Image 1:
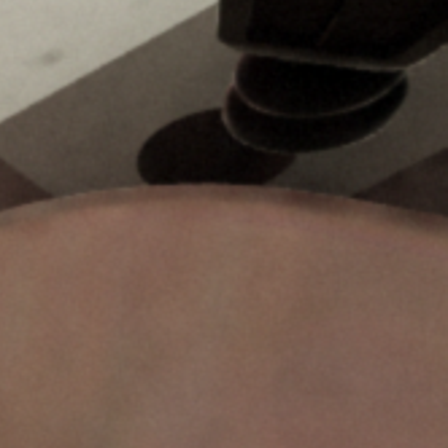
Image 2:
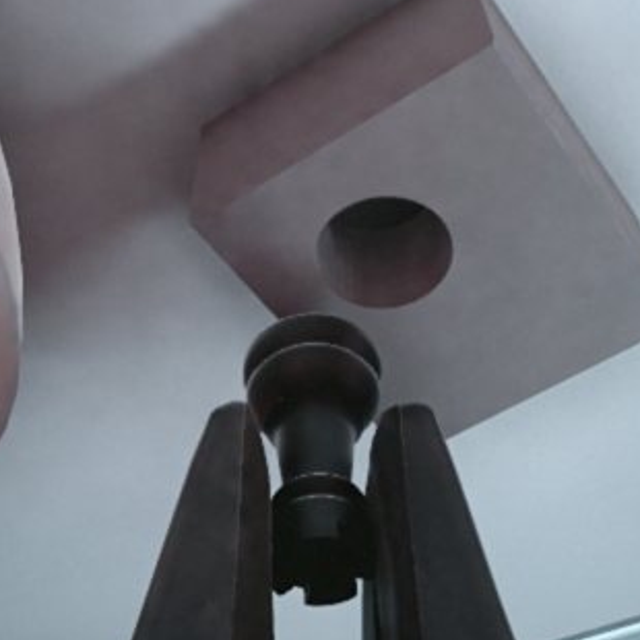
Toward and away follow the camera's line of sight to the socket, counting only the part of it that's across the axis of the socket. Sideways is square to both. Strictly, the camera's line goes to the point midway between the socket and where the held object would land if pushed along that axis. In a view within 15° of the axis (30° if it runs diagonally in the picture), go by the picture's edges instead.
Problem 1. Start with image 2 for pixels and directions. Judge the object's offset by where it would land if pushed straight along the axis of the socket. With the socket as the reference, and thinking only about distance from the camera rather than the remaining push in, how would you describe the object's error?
Further from the camera than the target
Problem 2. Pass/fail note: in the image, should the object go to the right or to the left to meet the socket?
To the right
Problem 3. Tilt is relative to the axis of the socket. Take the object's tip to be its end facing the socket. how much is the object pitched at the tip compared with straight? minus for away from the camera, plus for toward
+3°
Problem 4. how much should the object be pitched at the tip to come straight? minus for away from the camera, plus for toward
-3°
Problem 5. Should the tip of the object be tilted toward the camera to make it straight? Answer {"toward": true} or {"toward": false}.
{"toward": false}
